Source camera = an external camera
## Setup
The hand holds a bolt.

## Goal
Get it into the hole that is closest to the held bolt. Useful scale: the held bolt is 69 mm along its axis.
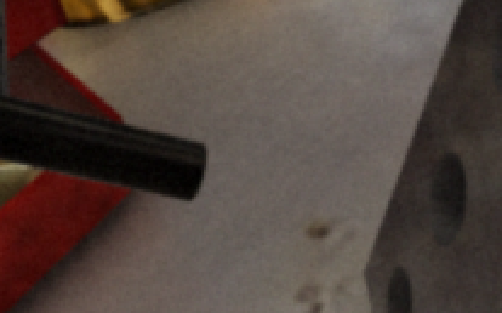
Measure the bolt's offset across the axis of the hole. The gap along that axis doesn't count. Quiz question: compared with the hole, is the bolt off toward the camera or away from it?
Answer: Away from it
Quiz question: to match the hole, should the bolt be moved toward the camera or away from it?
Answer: Toward it
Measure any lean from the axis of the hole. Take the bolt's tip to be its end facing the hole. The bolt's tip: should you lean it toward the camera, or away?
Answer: toward
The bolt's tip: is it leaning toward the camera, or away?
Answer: away
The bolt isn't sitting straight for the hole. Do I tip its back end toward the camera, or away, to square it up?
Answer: Away
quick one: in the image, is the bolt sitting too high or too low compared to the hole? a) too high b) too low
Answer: a
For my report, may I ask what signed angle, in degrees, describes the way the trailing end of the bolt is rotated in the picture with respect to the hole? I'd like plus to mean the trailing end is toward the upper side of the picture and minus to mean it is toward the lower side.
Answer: +10°
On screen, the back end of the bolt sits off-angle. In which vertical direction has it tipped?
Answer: Up
